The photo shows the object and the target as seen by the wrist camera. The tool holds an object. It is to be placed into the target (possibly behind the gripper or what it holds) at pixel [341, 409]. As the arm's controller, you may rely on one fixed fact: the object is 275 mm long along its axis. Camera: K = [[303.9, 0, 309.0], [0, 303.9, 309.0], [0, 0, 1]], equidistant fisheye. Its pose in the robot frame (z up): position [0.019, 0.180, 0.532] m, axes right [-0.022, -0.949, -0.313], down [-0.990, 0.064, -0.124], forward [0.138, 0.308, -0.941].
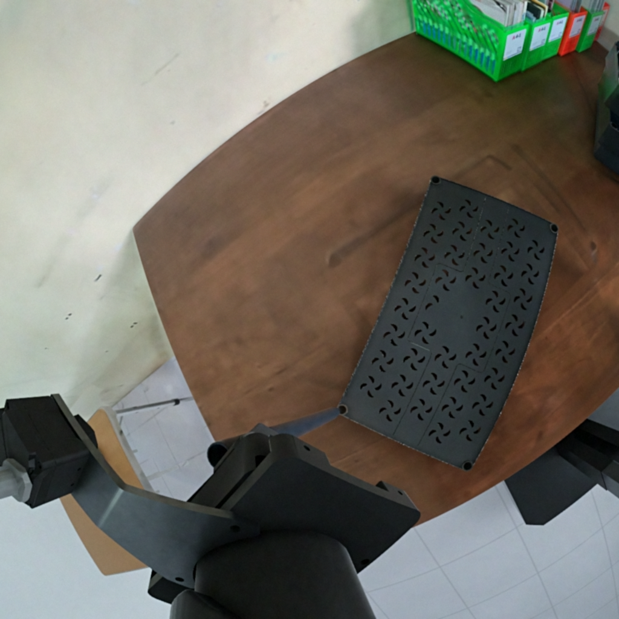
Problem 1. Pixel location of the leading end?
[335, 411]

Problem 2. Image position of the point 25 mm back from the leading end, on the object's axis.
[331, 413]

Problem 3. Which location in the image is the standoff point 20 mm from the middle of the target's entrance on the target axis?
[338, 412]

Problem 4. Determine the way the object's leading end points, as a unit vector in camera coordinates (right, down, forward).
[0.29, 0.23, 0.93]

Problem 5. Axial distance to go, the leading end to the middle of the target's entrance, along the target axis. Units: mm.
Can't tell exactly at this size: probably 0 to 42 mm. A closer look would settle it.

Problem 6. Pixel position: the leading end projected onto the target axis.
[336, 414]

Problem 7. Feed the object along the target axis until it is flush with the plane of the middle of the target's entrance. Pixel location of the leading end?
[340, 407]

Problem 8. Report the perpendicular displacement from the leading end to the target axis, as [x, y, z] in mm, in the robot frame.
[-3.4, -2.1, 0.0]

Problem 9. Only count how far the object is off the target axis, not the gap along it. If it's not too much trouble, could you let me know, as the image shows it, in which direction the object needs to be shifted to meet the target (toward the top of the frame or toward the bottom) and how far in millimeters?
Toward the bottom of the frame, 3.4 mm

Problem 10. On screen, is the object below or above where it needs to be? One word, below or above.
above

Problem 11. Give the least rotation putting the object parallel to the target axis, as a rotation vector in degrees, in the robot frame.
[-2, -6, 0]

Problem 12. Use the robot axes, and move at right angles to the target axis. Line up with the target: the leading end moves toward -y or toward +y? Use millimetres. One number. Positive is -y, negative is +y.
2.1

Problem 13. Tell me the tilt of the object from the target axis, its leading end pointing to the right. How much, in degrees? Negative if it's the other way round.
-1

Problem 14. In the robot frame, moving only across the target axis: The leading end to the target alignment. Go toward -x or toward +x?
-x

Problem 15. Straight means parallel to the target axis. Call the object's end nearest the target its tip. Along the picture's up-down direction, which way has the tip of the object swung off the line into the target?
Downward

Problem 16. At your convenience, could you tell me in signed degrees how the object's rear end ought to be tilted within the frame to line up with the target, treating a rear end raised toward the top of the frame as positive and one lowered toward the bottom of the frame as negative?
-6°
